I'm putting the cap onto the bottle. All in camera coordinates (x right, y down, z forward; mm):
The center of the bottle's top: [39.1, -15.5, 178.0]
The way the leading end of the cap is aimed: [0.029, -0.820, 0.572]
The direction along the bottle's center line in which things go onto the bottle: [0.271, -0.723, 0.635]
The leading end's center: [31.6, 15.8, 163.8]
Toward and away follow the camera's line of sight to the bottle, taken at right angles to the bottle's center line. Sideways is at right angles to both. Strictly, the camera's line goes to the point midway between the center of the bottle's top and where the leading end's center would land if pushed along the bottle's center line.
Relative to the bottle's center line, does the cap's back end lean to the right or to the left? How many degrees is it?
14° right
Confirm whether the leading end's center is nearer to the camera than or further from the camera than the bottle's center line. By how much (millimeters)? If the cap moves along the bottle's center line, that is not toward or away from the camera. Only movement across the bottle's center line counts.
10.0 mm further
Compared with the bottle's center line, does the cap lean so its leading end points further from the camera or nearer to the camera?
Nearer
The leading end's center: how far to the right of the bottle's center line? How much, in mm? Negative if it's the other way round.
1.4
